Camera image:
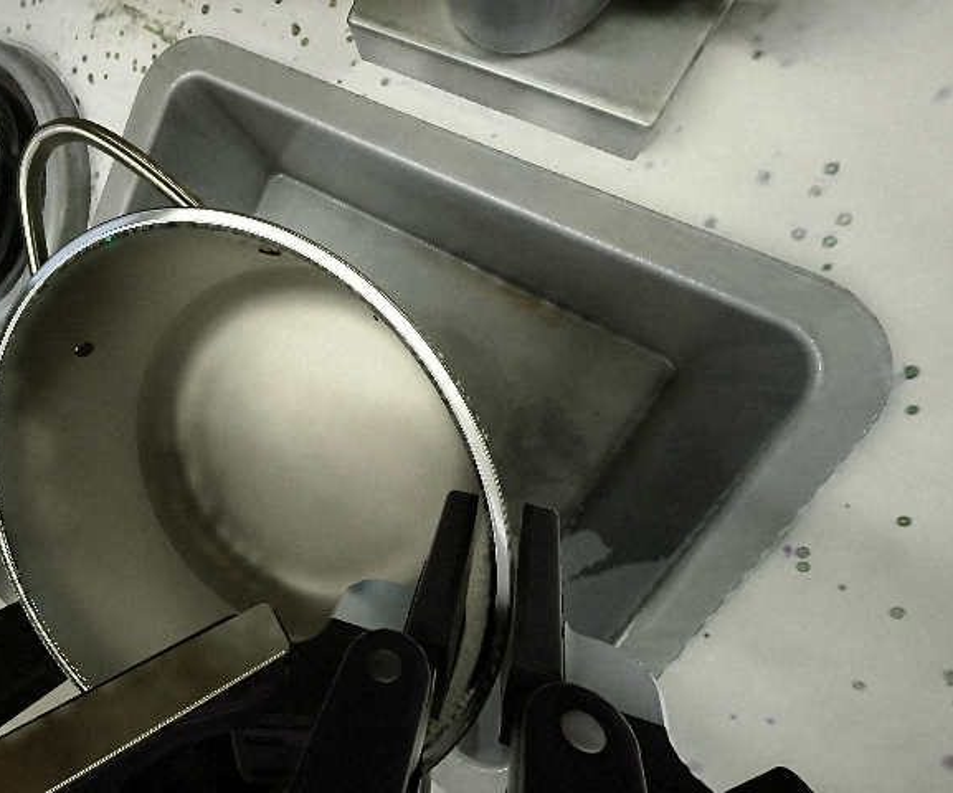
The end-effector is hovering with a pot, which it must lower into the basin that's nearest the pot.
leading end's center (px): (308, 449)
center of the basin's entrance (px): (324, 397)
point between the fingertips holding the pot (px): (494, 536)
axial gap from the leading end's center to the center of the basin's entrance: 11.5 mm
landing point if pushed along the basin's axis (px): (321, 443)
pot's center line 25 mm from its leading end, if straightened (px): (271, 465)
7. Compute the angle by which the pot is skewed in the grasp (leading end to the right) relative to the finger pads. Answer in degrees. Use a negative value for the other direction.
0
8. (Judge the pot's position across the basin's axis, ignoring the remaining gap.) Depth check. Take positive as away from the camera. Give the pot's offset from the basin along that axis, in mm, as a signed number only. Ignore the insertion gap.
+6.2
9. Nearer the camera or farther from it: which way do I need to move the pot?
Nearer the camera.
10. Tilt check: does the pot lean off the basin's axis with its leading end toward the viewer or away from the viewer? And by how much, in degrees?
4° toward
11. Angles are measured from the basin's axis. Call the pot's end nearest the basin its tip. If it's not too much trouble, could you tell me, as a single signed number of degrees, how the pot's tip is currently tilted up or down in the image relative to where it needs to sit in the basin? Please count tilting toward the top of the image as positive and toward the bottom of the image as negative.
+6°
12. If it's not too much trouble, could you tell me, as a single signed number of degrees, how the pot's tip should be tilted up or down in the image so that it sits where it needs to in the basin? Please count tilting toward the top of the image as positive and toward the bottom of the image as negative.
-6°
